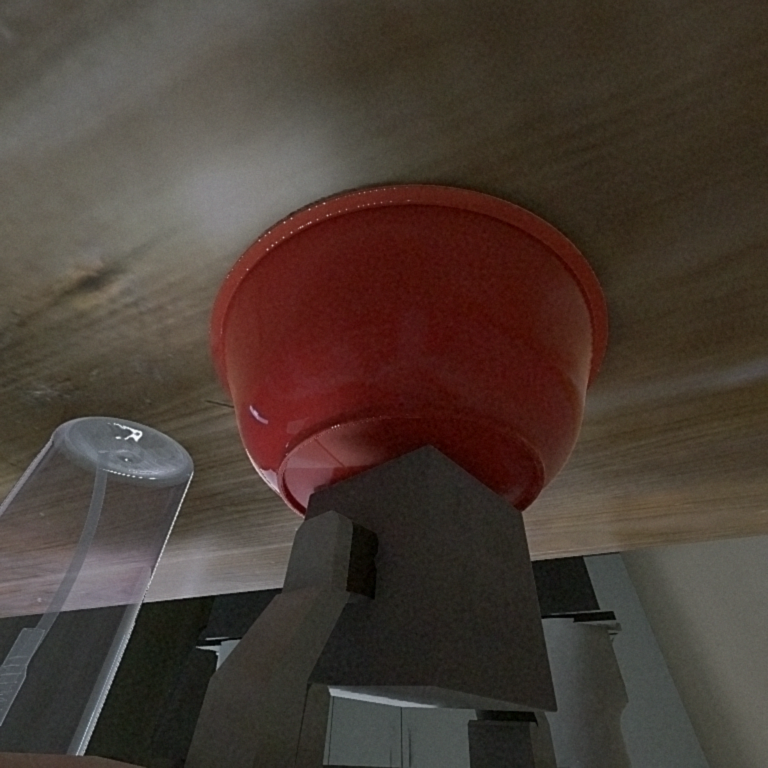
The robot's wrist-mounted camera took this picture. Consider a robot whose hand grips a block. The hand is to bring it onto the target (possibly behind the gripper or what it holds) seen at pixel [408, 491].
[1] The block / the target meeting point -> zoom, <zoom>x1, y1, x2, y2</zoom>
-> <zoom>260, 350, 660, 750</zoom>
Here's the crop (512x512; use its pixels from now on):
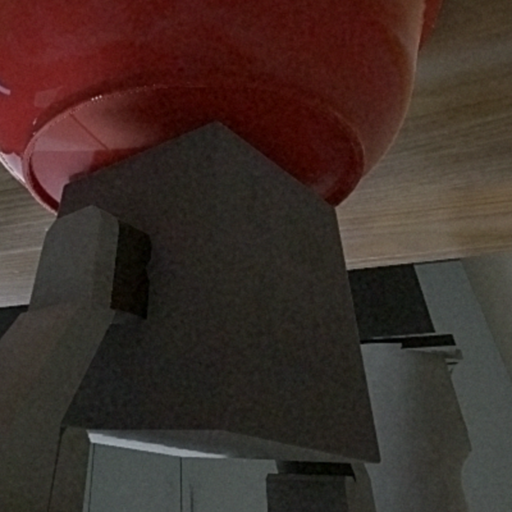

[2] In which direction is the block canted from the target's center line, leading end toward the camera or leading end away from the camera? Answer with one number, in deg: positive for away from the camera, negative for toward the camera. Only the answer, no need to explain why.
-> 0

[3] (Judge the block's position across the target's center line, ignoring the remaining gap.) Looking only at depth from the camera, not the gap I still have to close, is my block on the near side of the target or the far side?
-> It's on the far side.

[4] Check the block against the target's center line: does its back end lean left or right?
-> Left
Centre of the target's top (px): (190, 181)
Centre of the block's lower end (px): (199, 195)
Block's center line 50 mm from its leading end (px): (195, 425)
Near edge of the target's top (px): (186, 107)
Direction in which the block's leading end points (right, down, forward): [0.07, -0.73, 0.68]
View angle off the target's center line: 63°
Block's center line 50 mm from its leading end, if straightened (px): (209, 426)
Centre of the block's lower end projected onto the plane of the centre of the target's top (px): (198, 187)
